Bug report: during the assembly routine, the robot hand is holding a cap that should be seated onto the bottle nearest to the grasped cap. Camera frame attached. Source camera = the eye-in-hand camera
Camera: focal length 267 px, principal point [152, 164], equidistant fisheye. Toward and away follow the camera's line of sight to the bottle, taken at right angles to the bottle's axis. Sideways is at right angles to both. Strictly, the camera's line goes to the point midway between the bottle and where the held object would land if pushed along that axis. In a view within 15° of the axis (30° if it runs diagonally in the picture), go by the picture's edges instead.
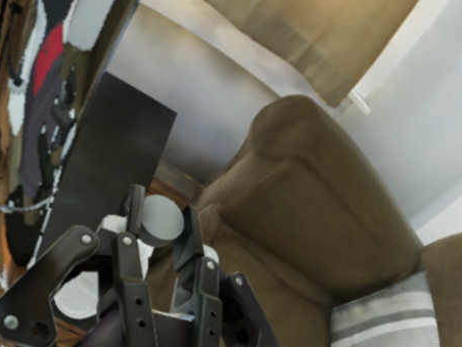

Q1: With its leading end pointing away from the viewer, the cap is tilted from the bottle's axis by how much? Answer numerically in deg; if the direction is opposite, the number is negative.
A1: 1
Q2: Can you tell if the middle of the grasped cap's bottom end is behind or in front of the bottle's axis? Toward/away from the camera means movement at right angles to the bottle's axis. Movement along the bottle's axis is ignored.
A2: behind
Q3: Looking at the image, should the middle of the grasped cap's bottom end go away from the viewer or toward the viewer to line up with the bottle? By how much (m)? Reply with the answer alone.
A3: toward, 0.0026 m
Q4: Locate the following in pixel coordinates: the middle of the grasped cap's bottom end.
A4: [153, 225]
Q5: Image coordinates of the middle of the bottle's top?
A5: [138, 242]
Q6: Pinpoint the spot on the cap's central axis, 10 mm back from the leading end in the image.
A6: [160, 218]
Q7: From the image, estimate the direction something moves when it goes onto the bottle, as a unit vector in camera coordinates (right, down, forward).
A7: [-0.45, 0.60, 0.66]
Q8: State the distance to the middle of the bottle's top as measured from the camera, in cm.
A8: 18.1 cm
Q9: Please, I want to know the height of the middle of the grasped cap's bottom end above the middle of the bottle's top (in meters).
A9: 0.0210 m
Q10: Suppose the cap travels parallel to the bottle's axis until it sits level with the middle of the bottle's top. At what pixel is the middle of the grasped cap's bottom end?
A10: [139, 238]
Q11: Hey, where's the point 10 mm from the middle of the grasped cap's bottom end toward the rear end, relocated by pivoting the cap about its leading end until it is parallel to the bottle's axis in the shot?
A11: [161, 217]
